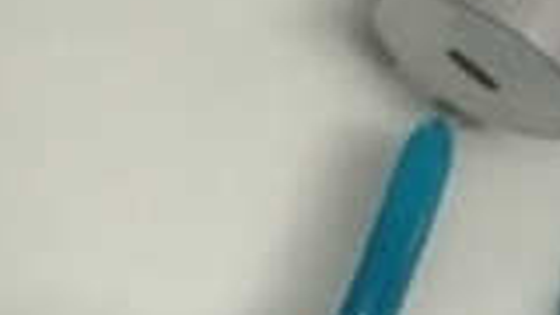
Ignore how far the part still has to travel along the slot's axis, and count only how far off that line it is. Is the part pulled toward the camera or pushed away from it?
pushed
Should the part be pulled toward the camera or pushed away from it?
pulled
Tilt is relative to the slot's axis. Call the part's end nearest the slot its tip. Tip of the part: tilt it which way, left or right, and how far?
13° to the right
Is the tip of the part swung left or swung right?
It's swung left.
